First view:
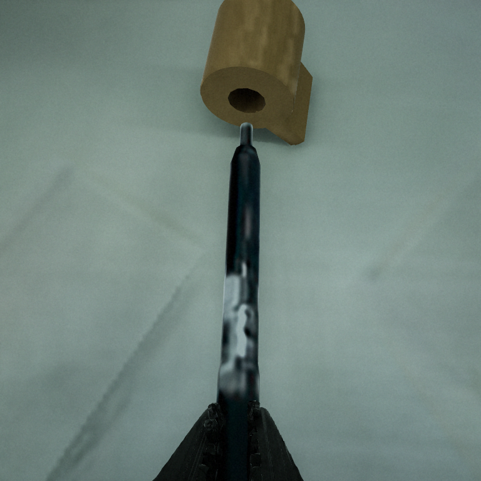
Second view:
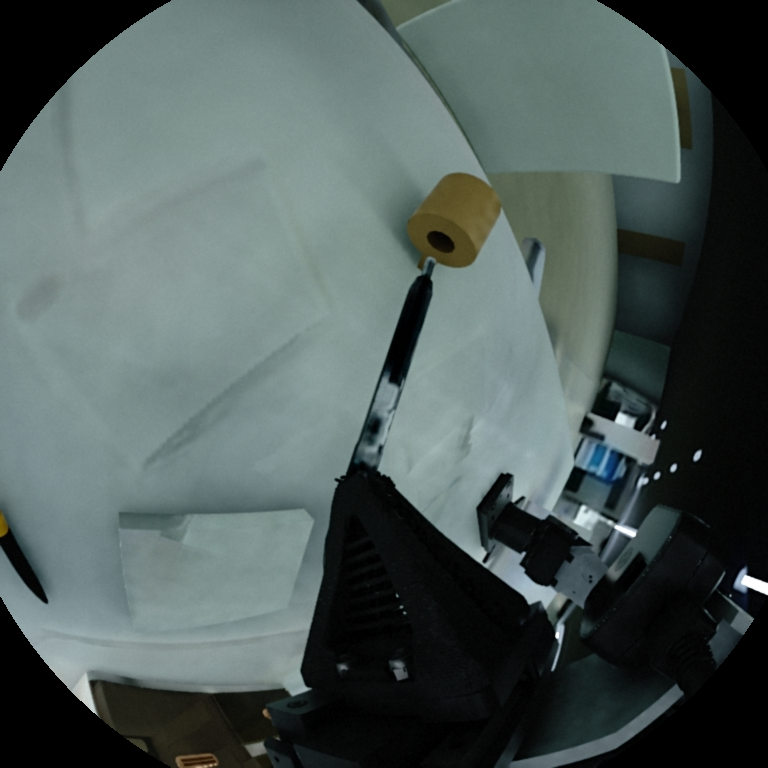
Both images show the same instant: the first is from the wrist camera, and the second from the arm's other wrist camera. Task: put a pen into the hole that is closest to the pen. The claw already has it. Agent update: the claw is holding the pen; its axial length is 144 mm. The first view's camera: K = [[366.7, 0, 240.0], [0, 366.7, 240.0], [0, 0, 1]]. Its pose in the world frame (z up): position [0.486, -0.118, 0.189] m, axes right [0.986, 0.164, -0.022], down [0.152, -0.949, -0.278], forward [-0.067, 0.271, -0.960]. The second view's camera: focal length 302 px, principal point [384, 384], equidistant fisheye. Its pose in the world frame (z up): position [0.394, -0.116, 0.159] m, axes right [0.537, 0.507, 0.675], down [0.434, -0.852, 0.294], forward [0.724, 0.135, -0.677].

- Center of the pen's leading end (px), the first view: [246, 126]
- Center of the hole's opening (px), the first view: [246, 101]
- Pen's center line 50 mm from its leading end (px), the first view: [242, 250]
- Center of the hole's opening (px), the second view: [440, 242]
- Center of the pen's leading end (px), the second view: [431, 260]
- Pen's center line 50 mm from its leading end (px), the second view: [397, 362]
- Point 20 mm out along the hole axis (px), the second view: [420, 272]
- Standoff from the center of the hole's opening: 10.4 mm
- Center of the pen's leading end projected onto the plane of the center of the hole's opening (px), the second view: [440, 244]
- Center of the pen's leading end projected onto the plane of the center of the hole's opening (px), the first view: [250, 102]

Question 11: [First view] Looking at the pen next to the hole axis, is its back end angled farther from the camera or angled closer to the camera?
Closer

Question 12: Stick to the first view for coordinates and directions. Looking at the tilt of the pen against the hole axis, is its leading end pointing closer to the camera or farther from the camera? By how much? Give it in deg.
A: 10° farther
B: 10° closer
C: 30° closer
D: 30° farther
A

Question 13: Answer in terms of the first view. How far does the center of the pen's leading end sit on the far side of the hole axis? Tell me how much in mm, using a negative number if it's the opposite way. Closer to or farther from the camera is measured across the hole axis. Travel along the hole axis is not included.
+0.5

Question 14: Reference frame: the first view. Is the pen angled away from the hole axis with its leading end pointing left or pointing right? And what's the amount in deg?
Left, 7°

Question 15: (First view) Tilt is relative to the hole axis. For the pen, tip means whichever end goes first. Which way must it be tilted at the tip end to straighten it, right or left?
right

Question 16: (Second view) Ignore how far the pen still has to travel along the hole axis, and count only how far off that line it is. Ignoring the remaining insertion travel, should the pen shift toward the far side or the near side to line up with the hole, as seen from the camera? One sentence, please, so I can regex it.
It should shift toward the near side.

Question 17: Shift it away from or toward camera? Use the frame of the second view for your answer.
Toward
